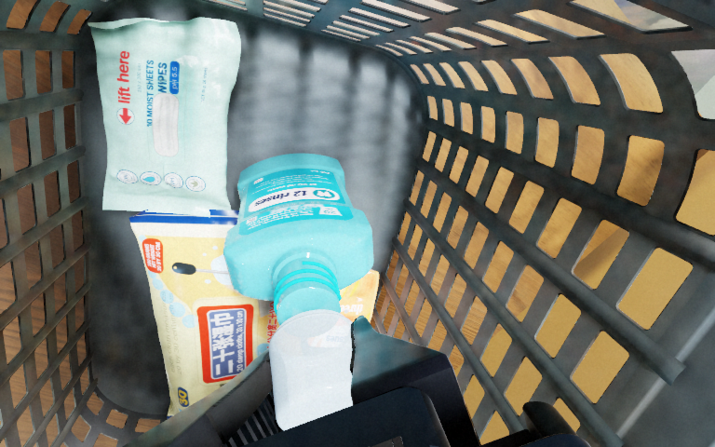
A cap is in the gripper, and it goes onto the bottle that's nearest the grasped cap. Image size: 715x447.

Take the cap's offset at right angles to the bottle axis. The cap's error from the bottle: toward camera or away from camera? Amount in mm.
Away from camera, 2.8 mm.
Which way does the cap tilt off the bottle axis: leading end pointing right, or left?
left
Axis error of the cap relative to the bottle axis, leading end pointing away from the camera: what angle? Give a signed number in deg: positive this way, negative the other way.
-13
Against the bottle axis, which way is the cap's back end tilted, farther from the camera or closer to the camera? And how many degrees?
13° farther
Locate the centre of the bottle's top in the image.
(309,315)
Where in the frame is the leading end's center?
(312,334)
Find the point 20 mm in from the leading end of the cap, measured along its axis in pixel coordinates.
(321,381)
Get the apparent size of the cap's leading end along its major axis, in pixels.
77
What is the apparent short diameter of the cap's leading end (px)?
45
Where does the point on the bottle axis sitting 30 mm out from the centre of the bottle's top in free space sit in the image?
(316,372)
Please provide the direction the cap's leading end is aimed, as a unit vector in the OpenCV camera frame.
[-0.24, -0.62, 0.75]
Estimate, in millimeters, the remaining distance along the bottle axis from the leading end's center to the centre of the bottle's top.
8.4 mm
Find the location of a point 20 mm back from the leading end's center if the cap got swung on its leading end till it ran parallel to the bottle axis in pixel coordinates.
(317,374)
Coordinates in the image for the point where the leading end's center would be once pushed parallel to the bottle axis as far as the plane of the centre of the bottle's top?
(310,320)
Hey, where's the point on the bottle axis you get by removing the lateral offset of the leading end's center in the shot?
(311,329)
